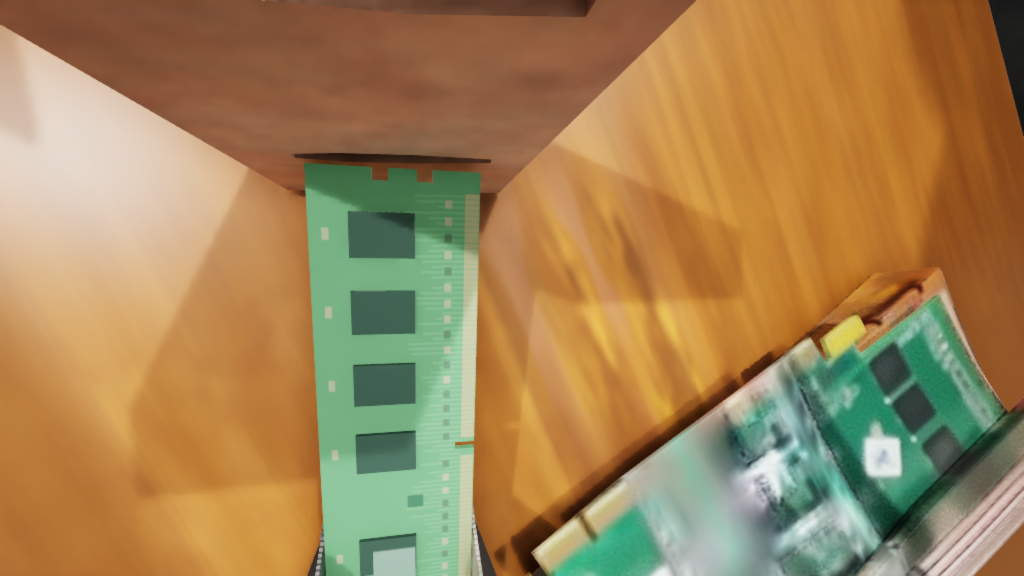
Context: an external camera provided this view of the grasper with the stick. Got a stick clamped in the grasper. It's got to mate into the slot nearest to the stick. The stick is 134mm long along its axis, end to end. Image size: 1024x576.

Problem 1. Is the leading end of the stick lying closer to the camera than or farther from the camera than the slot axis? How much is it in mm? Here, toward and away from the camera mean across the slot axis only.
2.0 mm farther

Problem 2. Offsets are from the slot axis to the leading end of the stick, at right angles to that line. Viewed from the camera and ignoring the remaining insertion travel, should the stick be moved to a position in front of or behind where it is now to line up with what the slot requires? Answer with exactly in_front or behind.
in_front

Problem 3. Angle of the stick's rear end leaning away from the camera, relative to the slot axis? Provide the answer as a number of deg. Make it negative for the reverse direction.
9

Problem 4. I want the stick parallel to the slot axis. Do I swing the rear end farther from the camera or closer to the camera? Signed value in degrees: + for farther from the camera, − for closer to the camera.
-9

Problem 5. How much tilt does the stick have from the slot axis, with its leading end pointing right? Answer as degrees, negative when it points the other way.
2

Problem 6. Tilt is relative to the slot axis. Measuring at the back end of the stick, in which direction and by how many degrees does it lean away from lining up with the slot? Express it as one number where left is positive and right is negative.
+2°

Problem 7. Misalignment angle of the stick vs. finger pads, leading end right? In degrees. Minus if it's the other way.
1

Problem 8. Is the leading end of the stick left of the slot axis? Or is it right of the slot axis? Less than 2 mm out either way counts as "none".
none

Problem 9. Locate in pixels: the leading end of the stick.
(396, 167)

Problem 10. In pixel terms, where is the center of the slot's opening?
(396, 159)

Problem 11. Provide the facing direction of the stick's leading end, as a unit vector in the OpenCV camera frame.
[0.05, -0.98, -0.19]

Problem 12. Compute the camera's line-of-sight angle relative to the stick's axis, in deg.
86

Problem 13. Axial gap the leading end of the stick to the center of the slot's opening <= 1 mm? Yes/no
yes

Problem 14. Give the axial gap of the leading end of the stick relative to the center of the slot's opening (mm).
1.0

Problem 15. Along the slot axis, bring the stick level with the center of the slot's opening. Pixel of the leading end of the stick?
(396, 161)

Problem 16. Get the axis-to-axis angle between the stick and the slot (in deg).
9
